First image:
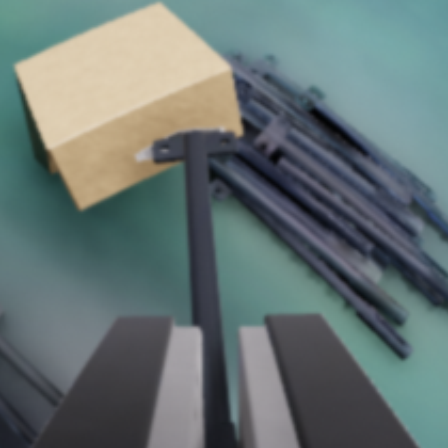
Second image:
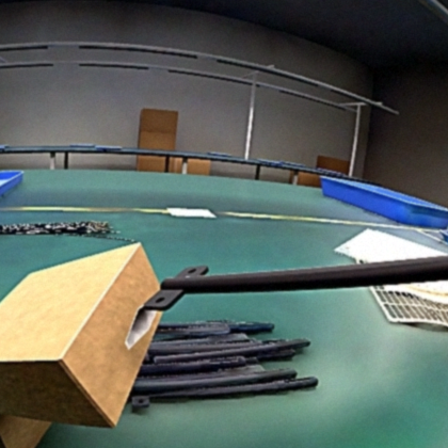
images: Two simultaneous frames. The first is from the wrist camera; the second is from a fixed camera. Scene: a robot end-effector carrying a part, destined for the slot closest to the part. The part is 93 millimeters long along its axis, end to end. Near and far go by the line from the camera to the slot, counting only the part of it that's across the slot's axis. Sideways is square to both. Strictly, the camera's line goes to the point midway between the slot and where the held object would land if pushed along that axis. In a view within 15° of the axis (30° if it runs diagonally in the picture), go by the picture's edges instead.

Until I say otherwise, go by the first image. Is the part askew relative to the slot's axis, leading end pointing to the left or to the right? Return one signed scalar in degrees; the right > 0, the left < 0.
19
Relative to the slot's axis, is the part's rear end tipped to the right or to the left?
Left
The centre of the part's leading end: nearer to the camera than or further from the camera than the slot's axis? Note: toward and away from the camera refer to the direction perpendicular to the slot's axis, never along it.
Nearer
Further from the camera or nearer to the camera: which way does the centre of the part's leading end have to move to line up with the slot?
Further
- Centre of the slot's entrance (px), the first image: [180, 142]
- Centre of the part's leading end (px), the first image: [193, 135]
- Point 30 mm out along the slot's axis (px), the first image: [237, 219]
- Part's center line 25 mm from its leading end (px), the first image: [199, 213]
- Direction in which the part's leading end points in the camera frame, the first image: [-0.07, -0.78, 0.62]
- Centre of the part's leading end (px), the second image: [165, 286]
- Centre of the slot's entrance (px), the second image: [143, 319]
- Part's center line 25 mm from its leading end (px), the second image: [261, 281]
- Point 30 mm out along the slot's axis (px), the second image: [259, 298]
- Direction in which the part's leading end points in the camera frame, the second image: [-0.76, 0.09, 0.64]
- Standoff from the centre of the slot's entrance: 9.2 mm
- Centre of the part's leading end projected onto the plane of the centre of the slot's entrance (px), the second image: [132, 292]
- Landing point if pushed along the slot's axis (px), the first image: [177, 115]
